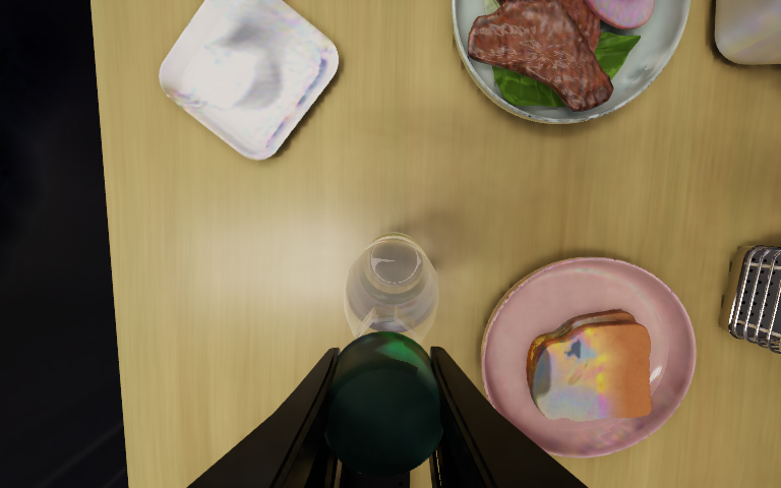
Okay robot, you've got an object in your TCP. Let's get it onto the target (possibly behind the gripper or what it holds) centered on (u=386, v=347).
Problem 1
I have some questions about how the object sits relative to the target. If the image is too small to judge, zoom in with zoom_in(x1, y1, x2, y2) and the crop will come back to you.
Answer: zoom_in(290, 260, 490, 460)
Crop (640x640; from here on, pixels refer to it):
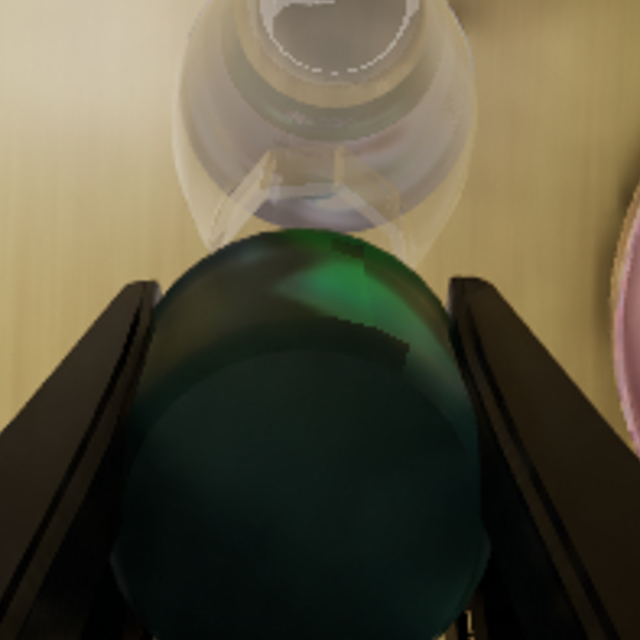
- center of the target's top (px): [308, 279]
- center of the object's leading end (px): [298, 395]
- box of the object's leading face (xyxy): [128, 229, 467, 557]
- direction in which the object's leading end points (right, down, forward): [-0.04, -0.07, 1.00]
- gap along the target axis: 24.7 mm
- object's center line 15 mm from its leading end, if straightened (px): [289, 502]
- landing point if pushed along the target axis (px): [309, 279]
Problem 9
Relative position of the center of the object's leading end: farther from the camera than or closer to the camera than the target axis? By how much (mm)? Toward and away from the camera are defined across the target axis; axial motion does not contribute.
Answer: closer, 0.1 mm
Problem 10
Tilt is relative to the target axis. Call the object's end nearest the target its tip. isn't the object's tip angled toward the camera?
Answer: no
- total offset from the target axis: 0.1 mm
